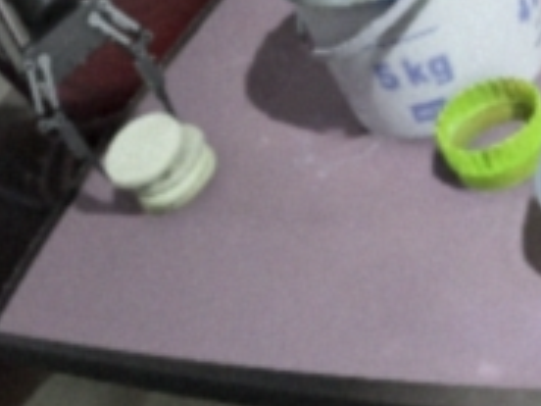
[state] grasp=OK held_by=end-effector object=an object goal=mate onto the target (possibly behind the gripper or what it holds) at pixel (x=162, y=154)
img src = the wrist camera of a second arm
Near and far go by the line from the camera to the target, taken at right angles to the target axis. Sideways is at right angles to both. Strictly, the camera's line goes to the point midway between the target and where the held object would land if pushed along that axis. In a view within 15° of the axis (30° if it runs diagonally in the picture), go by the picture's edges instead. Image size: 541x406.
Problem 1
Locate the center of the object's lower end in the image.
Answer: (145, 153)
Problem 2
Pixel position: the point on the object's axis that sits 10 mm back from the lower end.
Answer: (140, 145)
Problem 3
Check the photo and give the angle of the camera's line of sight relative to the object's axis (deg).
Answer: 53.9 degrees
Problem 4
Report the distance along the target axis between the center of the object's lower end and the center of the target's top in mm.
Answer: Can't tell exactly at this size: roughly 0 to 35 mm. A closer look would settle it.
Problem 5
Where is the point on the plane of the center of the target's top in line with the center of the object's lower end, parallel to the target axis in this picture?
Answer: (151, 161)
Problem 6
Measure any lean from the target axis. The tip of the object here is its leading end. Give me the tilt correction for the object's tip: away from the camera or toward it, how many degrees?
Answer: Toward the camera, 8.6°
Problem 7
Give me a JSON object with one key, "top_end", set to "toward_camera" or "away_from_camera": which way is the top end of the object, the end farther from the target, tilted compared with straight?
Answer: {"top_end": "toward_camera"}
